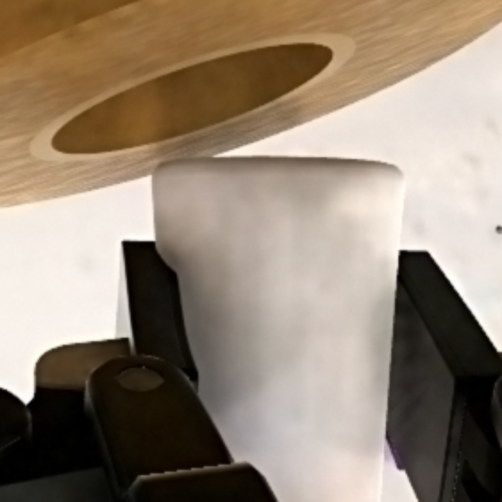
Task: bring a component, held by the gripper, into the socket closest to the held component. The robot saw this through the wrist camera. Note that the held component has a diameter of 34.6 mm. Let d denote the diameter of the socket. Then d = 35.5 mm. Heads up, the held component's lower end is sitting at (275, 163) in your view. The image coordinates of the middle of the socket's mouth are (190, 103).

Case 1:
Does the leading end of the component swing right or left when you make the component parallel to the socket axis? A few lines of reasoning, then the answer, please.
Leading end at (275, 163)
30 mm back along its center line: (272, 379)
If it were straight, that would be at (346, 372)
The difference has a component of 72.4 px left
At about 7.42 px/mm, that's 72.4 / 7.42 = 9.8 mm
Its rear end leans asin(9.8 / 30) = 19° that way, so its leading end points right
Final answer: Left

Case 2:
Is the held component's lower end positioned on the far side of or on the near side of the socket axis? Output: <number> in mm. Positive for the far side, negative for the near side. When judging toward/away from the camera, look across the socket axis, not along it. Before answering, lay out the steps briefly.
Leading end at (275, 163), socket at (190, 103)
Gap along the axis ≈ 6.8 mm
Pushed straight in, it lands at (260, 117)
Its miss has a component of 35.8 px to the far side
Scale that way ≈ 1.52 px/mm
Offset = 35.8 / 1.52 = 23.6 mm
Final answer: 23.6

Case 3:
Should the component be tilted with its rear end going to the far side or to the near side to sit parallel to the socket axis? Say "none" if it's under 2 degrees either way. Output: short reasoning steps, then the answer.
If it were straight, the component would be seen about 82° from end-on
It's seen about 86° from end-on
Its rear end leans 86 - 82 = 4° to the far side, so its leading end points to the near side
Final answer: Near side

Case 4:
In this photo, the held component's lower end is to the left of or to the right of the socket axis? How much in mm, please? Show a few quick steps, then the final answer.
Leading end at (275, 163), socket at (190, 103)
Gap along the axis ≈ 6.8 mm
Pushed straight in, it lands at (260, 117)
Its miss has a component of 61.4 px right
Scale that way ≈ 7.73 px/mm
Offset = 61.4 / 7.73 = 7.9 mm
Final answer: Right, 7.9 mm
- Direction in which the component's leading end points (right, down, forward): [0.02, -1.00, 0.04]
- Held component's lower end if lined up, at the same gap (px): (207, 155)
